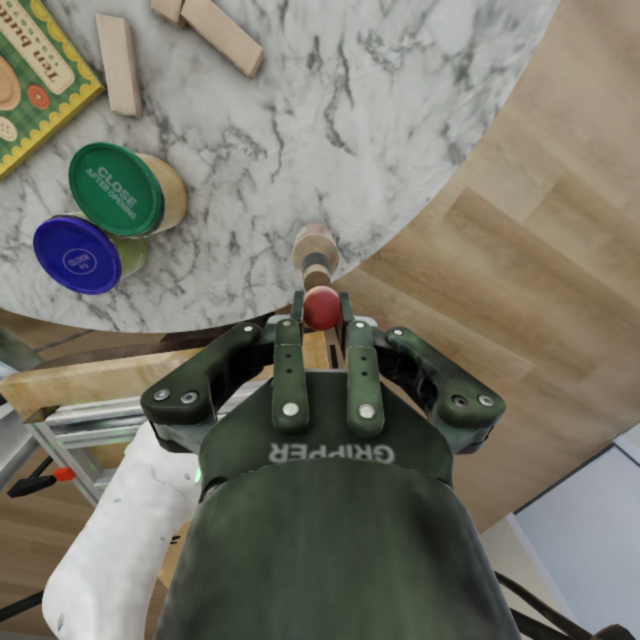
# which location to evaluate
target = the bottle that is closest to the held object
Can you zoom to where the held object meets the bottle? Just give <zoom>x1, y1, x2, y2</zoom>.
<zoom>280, 240, 380, 340</zoom>
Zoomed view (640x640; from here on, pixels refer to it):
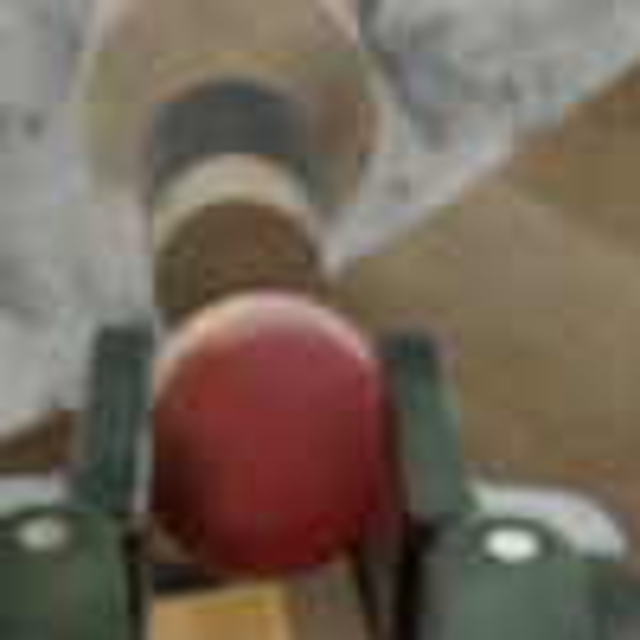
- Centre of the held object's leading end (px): (264, 412)
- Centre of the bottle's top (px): (238, 283)
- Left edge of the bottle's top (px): (150, 290)
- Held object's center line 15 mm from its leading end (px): (272, 449)
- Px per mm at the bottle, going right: 8.2
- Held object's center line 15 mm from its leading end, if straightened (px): (270, 473)
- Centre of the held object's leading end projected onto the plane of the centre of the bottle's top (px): (254, 300)
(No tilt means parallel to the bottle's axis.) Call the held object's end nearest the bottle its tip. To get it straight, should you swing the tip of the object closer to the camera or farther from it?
closer
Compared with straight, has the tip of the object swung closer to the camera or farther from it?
farther
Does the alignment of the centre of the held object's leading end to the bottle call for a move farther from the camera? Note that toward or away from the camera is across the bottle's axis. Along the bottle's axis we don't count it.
No
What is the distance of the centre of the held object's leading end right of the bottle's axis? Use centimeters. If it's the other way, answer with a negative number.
0.18
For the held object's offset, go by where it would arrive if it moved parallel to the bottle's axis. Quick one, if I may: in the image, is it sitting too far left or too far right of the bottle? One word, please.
right
